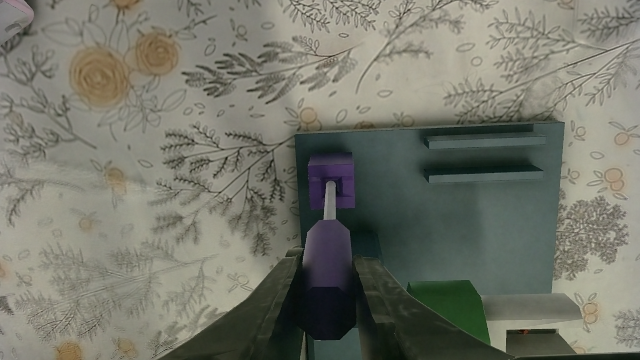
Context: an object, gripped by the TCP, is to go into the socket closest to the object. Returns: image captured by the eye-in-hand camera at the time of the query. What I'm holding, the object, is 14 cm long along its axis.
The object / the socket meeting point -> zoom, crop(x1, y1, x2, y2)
crop(270, 120, 370, 220)
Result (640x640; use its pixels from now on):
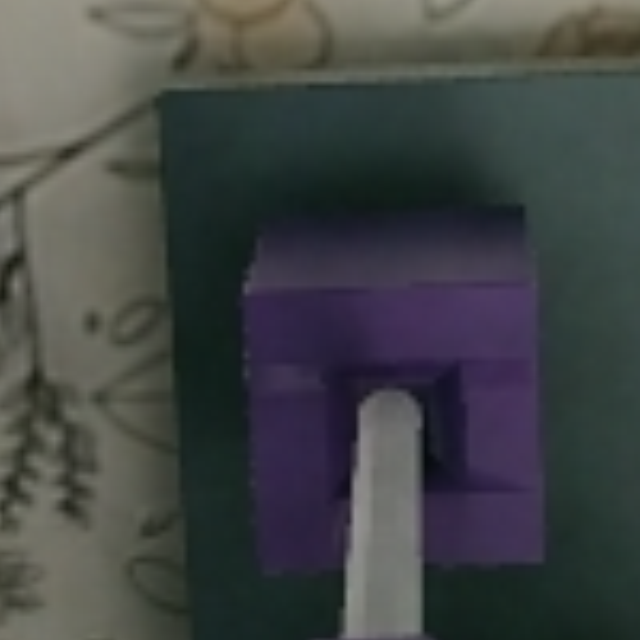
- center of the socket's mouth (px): [395, 429]
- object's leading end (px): [389, 411]
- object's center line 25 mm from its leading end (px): [387, 489]
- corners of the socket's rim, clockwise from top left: [329, 370], [455, 365], [460, 487], [335, 492]
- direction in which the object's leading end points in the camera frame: [0.03, -0.24, 0.97]
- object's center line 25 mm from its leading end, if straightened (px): [384, 492]
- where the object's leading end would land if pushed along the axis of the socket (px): [390, 398]
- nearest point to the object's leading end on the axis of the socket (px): [394, 442]

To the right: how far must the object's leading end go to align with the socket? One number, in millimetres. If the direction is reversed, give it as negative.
0.4

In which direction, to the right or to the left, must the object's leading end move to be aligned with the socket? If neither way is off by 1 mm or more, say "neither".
neither

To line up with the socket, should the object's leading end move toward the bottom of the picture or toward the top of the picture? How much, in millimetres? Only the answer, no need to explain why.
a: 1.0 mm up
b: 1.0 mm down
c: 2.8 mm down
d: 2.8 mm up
c

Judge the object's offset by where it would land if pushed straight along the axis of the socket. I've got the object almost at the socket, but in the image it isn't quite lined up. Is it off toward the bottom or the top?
top
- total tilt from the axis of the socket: 1°
